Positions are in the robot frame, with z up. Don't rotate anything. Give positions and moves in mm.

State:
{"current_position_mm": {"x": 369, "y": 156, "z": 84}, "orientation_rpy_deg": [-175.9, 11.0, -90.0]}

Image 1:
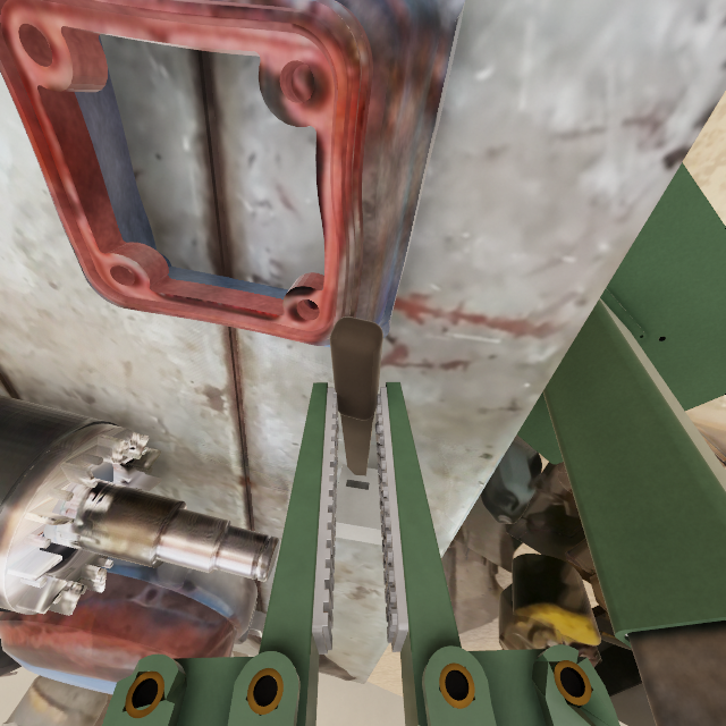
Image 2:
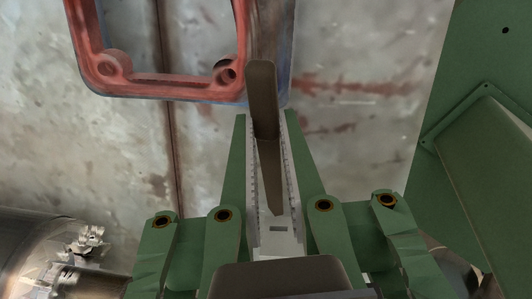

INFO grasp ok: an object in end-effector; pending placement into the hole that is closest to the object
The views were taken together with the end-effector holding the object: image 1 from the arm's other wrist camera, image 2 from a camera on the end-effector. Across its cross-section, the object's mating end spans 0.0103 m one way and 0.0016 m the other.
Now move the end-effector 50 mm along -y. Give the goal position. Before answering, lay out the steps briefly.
Now at {"x": 369, "y": 156, "z": 84}
Move by {"x": 0, "y": -50, "z": 0}
x: 369 + 0 = 369
y: 156 - 50 = 106
z: 84 + 0 = 84
=> {"x": 369, "y": 106, "z": 84}
